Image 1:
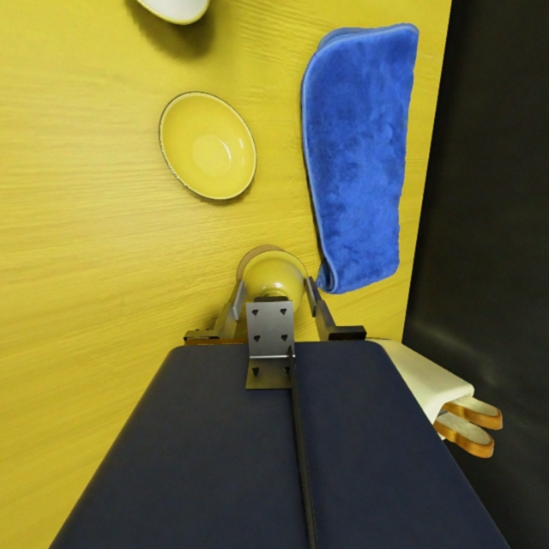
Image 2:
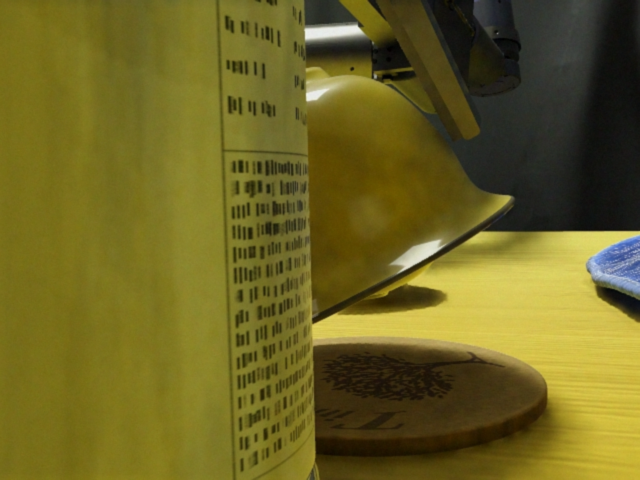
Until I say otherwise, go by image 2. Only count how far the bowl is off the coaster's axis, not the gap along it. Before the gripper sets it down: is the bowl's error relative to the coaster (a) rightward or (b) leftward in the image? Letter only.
b
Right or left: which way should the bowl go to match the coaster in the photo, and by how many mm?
Right, 0.9 mm
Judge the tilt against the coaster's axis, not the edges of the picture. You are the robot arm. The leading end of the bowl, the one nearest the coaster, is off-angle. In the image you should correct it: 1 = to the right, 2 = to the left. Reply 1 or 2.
2
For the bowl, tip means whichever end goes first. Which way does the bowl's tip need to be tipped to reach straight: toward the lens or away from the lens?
Away from the lens, by 2°.
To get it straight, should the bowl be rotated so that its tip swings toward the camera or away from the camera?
Away from the camera
